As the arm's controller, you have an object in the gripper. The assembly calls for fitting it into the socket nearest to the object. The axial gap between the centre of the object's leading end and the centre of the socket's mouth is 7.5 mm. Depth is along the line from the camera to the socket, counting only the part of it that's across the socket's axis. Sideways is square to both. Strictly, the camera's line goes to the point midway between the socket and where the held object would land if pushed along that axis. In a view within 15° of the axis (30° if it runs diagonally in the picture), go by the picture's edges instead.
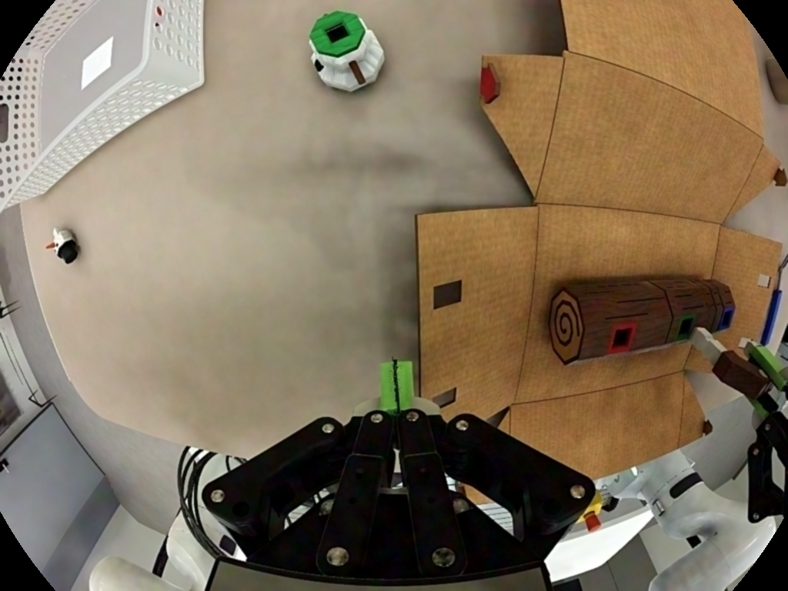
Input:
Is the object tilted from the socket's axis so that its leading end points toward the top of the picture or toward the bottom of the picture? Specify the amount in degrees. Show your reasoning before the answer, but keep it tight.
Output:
Leading end at (694, 332)
30 mm back along its center line: (718, 356)
If it were straight, that would be at (720, 351)
The difference has a component of 5.1 px toward the bottom of the picture
At about 1.44 px/mm, that's 5.1 / 1.44 = 3.5 mm
Its tail end leans asin(3.5 / 30) = 7° that way, so its leading end points toward the top of the picture
Answer: 7 degrees up

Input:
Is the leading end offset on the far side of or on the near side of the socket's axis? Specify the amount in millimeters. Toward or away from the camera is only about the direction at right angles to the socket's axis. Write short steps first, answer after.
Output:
Leading end at (694, 332), socket at (685, 327)
Gap along the axis ≈ 7.5 mm
Pushed straight in, it lands at (688, 327)
Its miss has a component of 2.5 px to the far side
Scale that way ≈ 0.62 px/mm
Offset = 2.5 / 0.62 = 4.0 mm
Answer: 4.0 mm to the far side
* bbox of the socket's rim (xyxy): [677, 318, 693, 337]
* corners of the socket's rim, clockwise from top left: (682, 319), (693, 318), (687, 335), (677, 337)
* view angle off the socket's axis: 58 degrees
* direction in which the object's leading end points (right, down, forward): [0.01, -0.48, 0.88]
